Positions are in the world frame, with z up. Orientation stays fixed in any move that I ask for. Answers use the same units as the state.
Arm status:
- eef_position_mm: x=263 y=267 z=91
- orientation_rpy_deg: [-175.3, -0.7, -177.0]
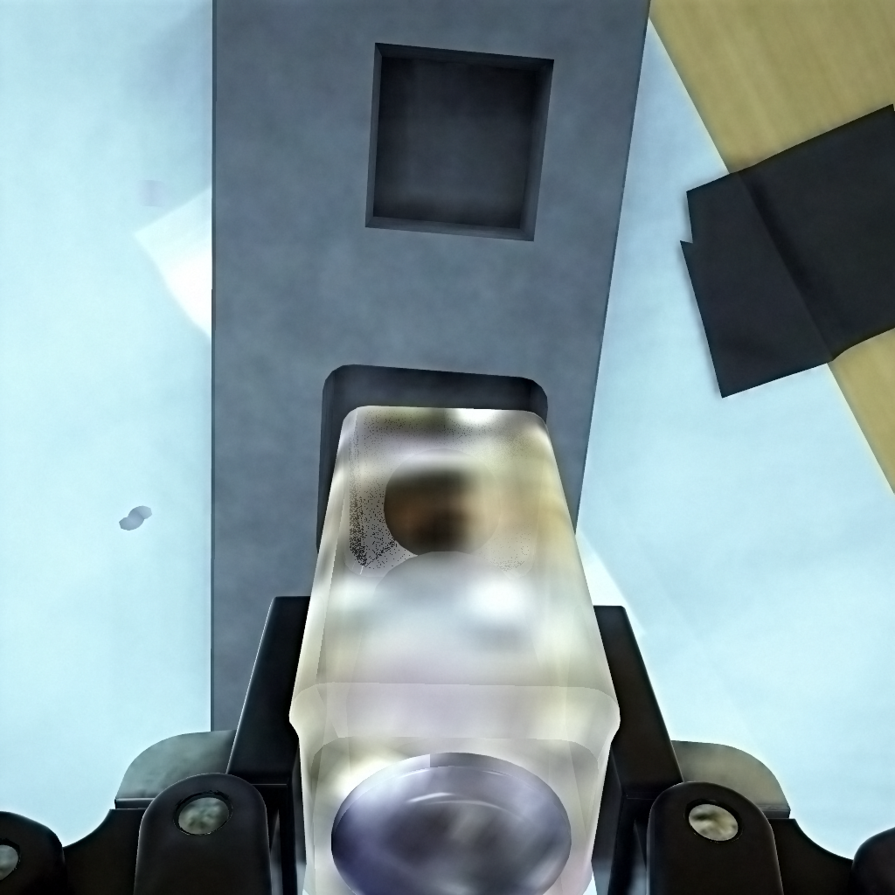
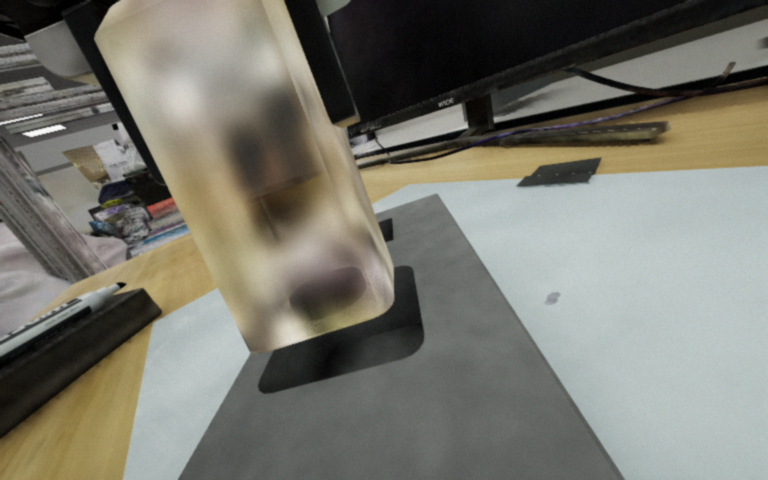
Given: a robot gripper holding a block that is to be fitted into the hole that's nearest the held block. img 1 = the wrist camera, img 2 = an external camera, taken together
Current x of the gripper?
263
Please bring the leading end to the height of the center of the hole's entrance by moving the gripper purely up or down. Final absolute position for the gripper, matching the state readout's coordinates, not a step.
x=263 y=267 z=86
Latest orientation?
[-175.3, -0.7, -177.0]
